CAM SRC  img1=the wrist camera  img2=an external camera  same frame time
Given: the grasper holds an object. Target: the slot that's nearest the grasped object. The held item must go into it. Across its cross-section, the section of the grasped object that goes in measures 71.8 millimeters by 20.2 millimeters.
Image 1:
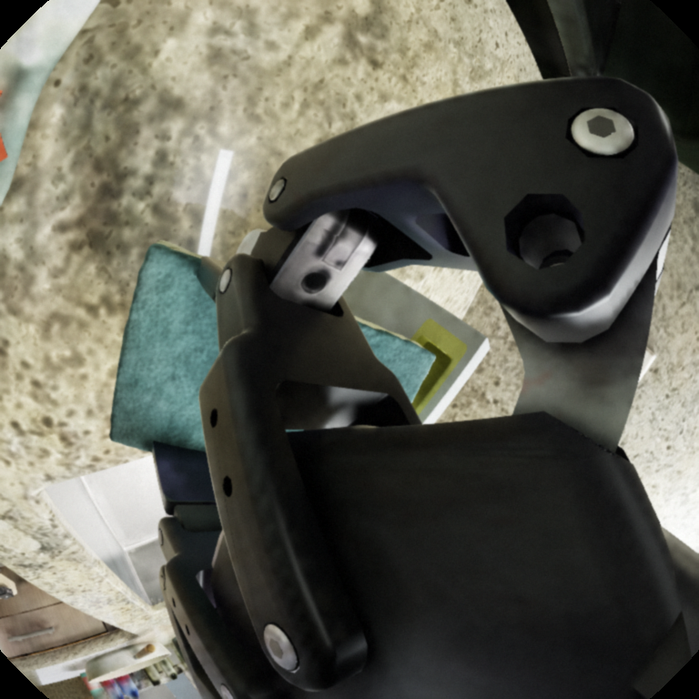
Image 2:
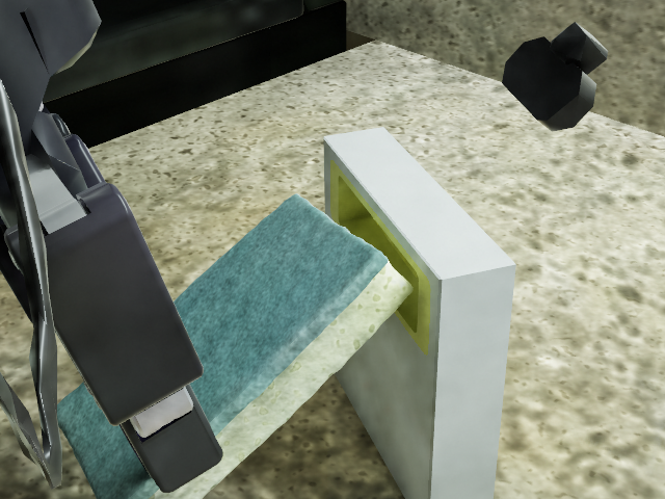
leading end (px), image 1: [392, 417]
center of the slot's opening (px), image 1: [389, 405]
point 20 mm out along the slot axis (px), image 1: [373, 403]
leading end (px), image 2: [352, 236]
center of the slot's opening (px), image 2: [374, 249]
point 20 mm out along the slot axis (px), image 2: [319, 259]
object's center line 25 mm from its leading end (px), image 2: [298, 287]
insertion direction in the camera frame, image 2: [0.94, -0.18, 0.28]
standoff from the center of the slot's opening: 8 mm
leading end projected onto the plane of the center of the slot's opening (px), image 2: [376, 232]
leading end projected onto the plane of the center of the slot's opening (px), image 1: [398, 417]
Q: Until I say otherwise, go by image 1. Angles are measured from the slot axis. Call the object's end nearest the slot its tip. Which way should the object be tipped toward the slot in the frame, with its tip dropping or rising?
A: rising
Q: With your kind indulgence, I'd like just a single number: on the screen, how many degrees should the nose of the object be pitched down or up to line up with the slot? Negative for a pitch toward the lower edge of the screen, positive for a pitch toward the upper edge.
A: +7°
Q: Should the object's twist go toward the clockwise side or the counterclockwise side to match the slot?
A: clockwise
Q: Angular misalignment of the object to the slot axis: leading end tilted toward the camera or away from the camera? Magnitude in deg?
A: toward, 32°
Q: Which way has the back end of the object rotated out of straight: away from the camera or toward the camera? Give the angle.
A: Away from the camera, 32°
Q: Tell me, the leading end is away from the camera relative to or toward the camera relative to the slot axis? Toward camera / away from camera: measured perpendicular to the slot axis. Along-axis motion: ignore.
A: toward
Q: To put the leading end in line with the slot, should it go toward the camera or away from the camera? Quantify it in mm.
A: away, 5 mm
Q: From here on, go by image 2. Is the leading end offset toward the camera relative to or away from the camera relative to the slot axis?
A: toward
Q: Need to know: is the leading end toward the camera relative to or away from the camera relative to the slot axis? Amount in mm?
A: toward, 5 mm
